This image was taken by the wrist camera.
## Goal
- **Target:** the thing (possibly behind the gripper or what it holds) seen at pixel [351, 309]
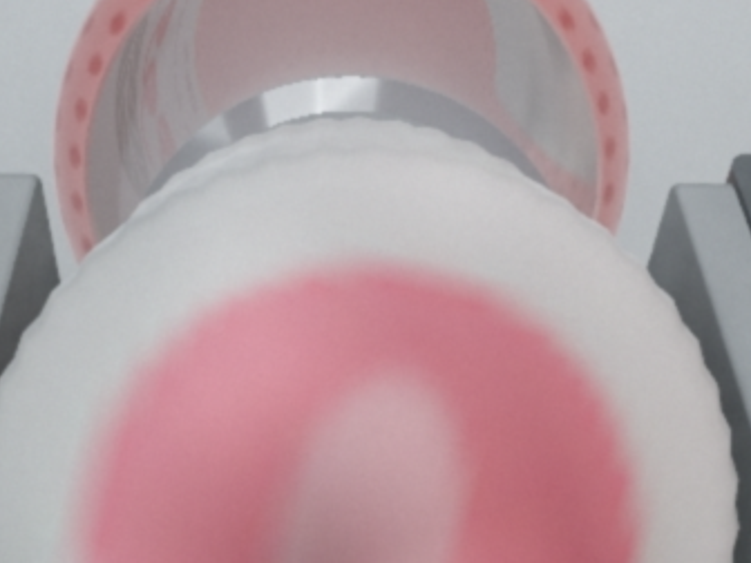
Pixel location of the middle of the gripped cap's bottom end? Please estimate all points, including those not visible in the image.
[351, 405]
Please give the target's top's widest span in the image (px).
469 px
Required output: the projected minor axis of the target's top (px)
447 px
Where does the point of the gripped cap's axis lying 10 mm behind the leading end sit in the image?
[358, 470]
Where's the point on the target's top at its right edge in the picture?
[583, 297]
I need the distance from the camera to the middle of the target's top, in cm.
7.8 cm
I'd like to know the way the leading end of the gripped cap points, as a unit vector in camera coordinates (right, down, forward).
[-0.08, -0.06, 0.99]
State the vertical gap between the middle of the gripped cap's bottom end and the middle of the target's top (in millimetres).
15.5 mm
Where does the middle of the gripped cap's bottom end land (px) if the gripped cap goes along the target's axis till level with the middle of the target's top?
[348, 311]
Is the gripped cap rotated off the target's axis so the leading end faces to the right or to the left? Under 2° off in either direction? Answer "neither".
neither
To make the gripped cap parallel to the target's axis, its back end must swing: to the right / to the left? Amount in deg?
left, 1°
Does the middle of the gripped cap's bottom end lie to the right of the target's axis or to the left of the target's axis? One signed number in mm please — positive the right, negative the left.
-0.2
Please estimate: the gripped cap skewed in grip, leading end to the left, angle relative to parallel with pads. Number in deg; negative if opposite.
0
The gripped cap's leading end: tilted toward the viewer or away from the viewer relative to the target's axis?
away
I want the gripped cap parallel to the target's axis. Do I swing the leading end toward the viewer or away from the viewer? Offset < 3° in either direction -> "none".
toward
